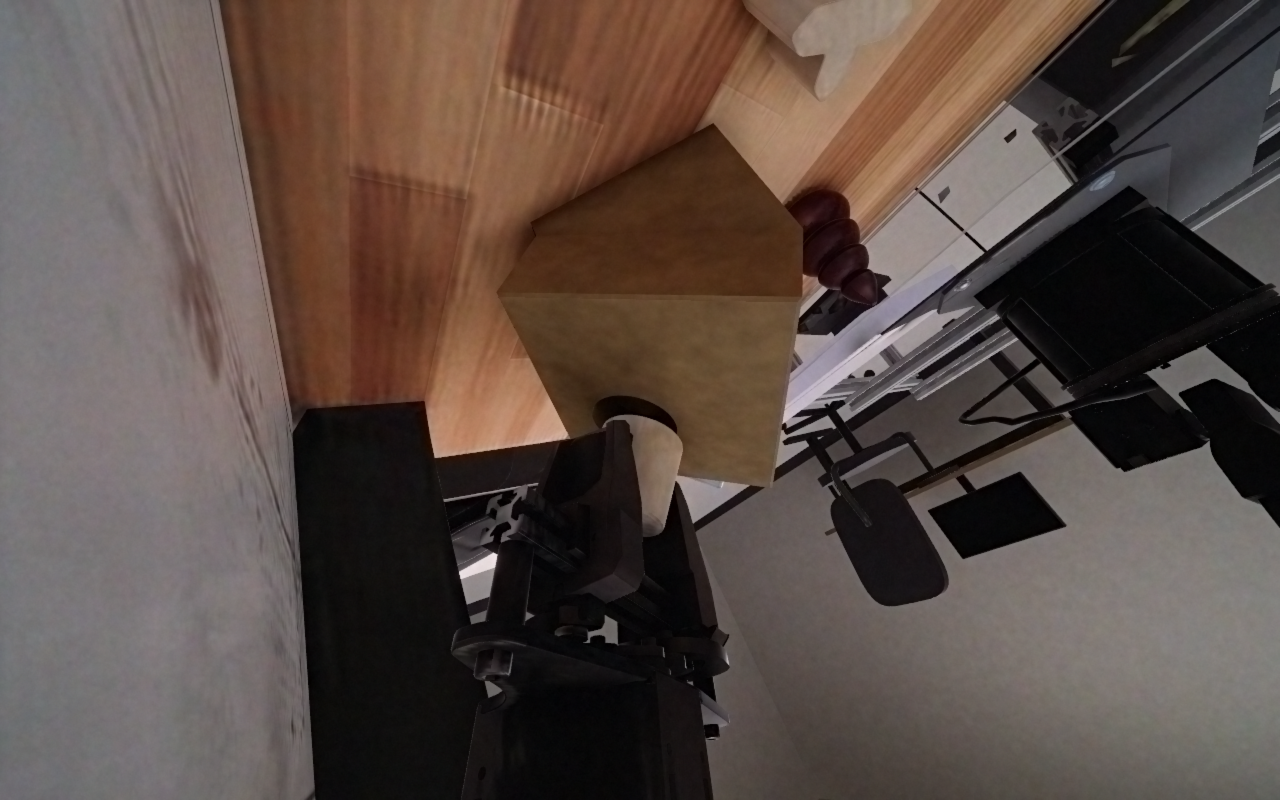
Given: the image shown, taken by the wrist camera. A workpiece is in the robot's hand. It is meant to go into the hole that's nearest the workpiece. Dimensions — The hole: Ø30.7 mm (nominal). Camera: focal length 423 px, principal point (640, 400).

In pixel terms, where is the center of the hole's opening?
(634, 423)

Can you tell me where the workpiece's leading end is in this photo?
(642, 438)

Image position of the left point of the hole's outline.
(592, 411)

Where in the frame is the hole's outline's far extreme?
(628, 445)

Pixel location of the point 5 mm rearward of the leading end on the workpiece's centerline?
(638, 450)

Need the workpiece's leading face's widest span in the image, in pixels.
83 px

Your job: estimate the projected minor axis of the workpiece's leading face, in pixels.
41 px

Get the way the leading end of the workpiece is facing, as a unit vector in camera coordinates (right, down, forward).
[0.26, -0.78, 0.57]

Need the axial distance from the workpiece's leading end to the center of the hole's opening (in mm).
4 mm

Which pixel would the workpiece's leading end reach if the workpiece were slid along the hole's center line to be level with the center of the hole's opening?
(645, 429)

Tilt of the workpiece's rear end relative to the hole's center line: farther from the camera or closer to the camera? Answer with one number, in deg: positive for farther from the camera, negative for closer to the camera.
2

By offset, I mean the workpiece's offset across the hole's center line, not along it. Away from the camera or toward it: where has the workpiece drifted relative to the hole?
Away from it

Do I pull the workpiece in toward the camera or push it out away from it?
Pull it in toward the camera, 2 mm.

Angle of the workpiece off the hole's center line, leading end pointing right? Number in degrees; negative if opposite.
1

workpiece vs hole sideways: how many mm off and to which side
4 mm, right

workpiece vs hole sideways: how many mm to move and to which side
4 mm, left

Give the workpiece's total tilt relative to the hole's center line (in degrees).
2 deg
